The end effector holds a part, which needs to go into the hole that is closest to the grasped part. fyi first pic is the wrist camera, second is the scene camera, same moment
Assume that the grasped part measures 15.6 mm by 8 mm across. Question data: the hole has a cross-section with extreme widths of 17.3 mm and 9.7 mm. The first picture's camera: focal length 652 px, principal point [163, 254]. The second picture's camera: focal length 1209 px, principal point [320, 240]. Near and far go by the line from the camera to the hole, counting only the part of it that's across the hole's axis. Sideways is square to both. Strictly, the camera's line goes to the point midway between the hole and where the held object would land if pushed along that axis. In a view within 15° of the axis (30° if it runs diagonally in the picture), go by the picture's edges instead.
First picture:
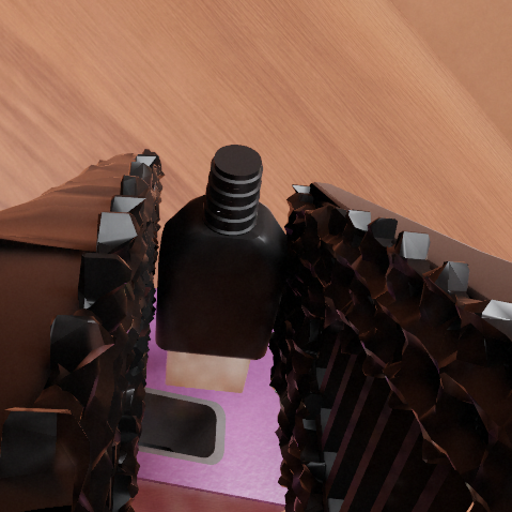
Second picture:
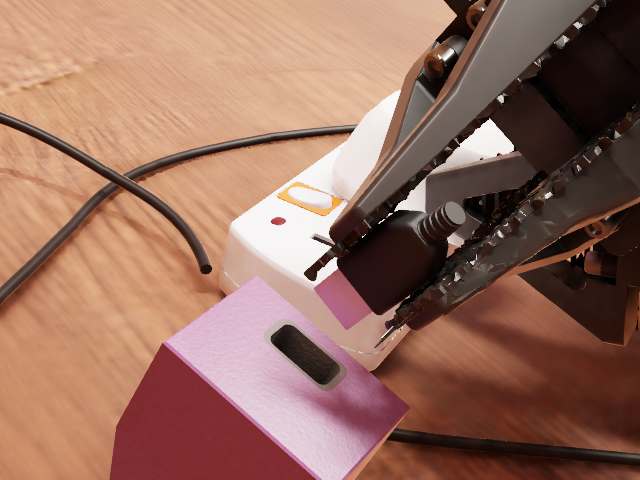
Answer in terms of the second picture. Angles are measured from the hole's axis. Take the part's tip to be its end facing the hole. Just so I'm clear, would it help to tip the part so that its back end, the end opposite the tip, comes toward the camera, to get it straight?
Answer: No
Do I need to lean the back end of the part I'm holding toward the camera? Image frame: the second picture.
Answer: No.
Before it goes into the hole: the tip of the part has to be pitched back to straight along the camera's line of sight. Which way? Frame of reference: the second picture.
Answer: Toward the lens
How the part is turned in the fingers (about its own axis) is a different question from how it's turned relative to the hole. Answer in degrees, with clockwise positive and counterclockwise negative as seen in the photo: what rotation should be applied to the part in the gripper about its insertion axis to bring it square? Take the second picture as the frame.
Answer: -2°
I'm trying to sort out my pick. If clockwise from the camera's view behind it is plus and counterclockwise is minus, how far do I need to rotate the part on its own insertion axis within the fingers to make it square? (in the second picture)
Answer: -2°
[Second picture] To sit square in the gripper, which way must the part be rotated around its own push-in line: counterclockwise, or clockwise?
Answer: It must be rotated counterclockwise, by 2 degrees.
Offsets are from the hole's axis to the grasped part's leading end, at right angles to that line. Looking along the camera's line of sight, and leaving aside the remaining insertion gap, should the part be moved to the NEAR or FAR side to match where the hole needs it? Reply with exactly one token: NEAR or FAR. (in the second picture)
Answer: FAR
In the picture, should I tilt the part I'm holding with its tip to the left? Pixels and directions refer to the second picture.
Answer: No
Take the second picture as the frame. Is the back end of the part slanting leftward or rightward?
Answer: It slants rightward.
